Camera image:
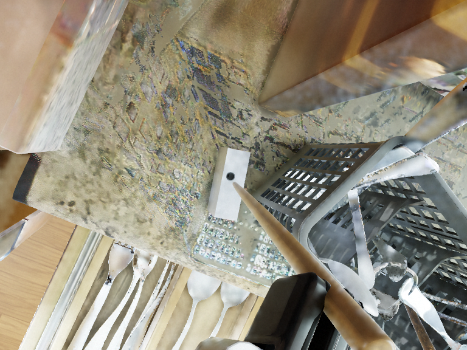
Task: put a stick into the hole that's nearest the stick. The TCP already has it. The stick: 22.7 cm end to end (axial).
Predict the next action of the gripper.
Tilt the stick's tail end 4° right and 3° up in the image, pivoting on its leading end. Move the stick 2.7 mm right and 3.1 mm up in the image. Then push it straight in.
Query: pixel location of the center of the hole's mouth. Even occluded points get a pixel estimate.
x=230, y=176
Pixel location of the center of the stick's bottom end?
x=234, y=183
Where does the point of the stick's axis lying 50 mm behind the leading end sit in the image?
x=245, y=196
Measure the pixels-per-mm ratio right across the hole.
1.2
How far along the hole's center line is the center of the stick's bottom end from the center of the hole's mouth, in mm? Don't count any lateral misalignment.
Unclear from nearly end-on: about 16 to 51 mm. A look from the side would settle it.
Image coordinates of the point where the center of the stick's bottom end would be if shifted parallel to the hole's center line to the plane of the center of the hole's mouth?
x=227, y=180
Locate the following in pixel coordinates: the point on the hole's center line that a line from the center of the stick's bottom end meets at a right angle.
x=238, y=179
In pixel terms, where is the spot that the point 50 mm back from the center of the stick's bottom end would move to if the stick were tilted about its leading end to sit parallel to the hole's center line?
x=251, y=191
